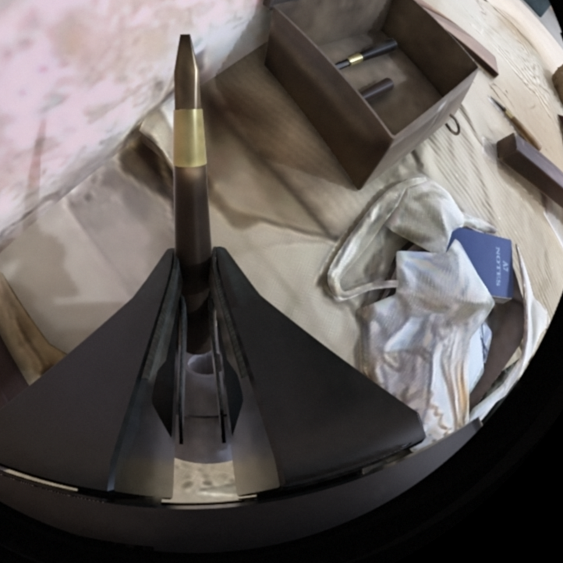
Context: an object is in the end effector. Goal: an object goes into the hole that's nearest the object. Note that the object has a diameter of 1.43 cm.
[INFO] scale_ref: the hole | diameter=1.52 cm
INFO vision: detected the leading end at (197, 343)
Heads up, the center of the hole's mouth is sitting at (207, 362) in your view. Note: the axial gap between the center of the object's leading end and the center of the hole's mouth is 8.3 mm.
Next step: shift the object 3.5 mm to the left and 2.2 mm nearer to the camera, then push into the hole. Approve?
No. That move goes the wrong way. Tilt the object's rear end 12 deg further from the camera, pivoting on its leading end. Shift the object 3.5 mm to the right and 2.2 mm nearer to the camera. Then slide it straight in.
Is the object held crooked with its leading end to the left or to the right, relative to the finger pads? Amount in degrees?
0 deg
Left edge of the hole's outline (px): (187, 363)
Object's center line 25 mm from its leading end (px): (195, 295)
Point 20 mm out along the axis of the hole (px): (206, 321)
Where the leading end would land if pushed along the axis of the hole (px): (198, 360)
